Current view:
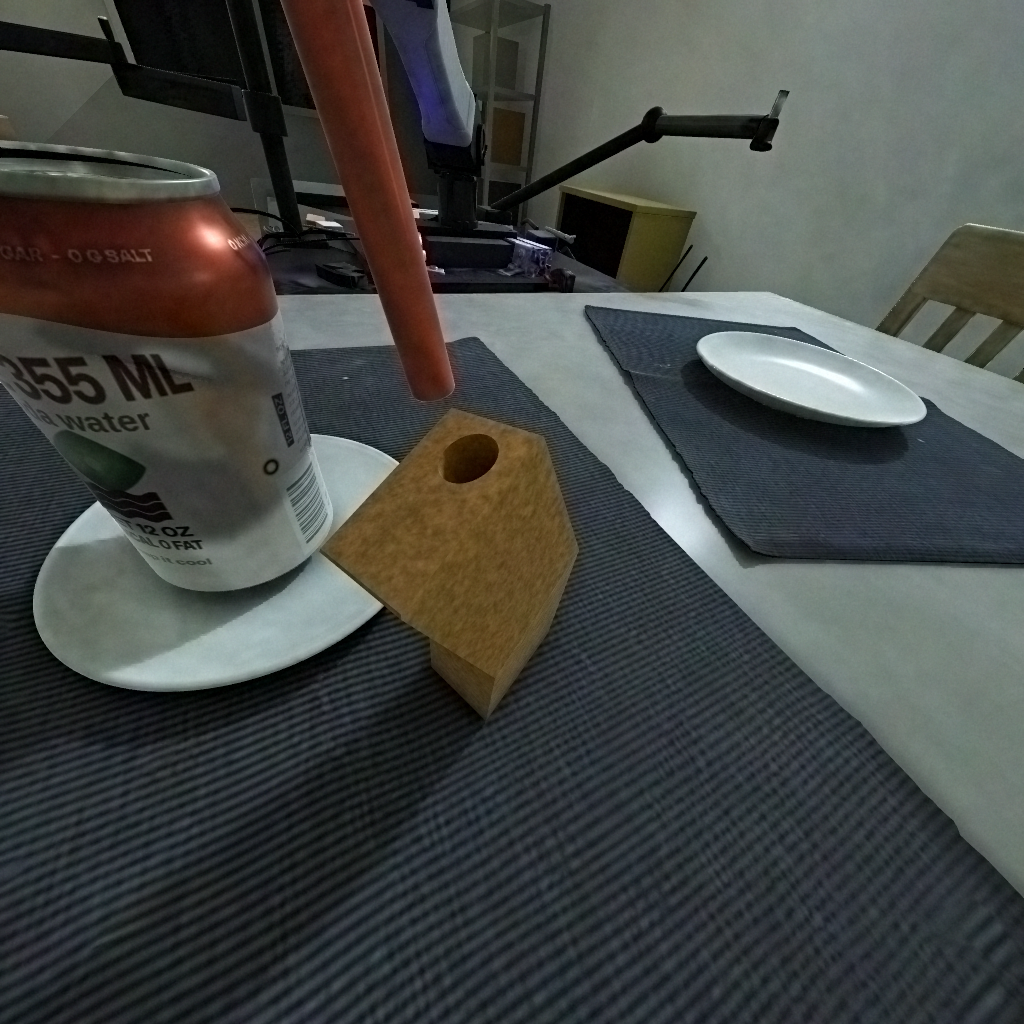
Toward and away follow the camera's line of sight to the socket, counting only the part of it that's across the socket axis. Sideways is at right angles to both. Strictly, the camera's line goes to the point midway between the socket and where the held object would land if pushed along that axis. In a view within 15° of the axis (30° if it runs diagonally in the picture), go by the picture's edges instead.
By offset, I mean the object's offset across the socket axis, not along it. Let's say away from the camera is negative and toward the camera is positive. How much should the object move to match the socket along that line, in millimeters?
+3.0 mm
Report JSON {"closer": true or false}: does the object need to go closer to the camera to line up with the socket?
{"closer": true}
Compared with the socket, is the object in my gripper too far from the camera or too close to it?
It's too far from the camera.
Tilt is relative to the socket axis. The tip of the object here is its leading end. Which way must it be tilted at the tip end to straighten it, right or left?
right
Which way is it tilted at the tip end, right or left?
left
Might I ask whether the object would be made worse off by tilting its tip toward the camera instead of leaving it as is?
Yes
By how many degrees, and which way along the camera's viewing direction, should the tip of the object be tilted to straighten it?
6° away from the camera
